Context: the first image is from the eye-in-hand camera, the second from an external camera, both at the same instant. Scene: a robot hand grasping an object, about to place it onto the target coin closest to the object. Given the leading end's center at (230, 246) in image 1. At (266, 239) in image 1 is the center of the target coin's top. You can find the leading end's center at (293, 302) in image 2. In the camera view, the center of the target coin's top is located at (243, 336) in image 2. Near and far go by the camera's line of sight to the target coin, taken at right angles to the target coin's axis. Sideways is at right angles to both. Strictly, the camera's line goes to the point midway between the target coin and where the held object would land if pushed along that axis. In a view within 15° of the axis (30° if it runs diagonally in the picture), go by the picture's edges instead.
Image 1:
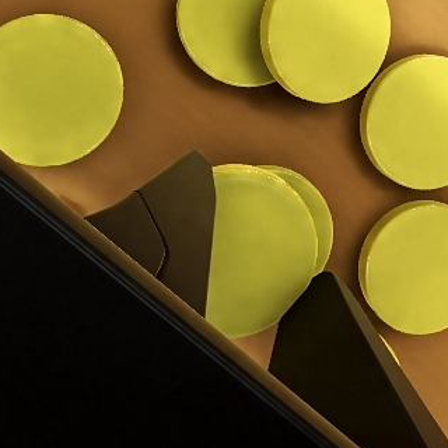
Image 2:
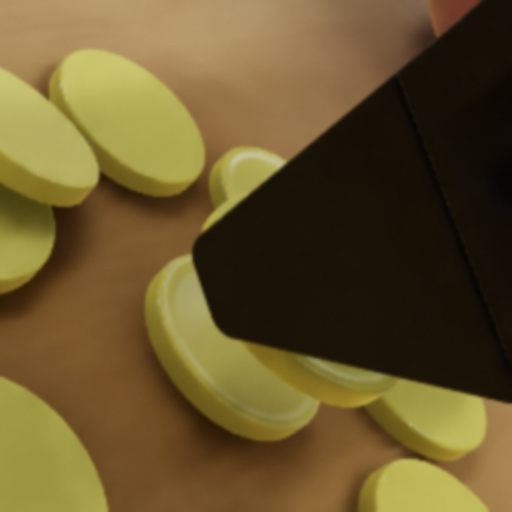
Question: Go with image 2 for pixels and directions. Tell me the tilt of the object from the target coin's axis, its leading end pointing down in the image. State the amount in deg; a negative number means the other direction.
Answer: 0
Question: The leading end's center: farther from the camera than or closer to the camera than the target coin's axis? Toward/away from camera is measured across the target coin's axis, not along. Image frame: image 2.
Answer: closer
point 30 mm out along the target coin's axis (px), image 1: (315, 315)
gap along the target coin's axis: 16.5 mm
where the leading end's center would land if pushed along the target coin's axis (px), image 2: (205, 371)
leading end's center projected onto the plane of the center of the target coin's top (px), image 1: (215, 213)
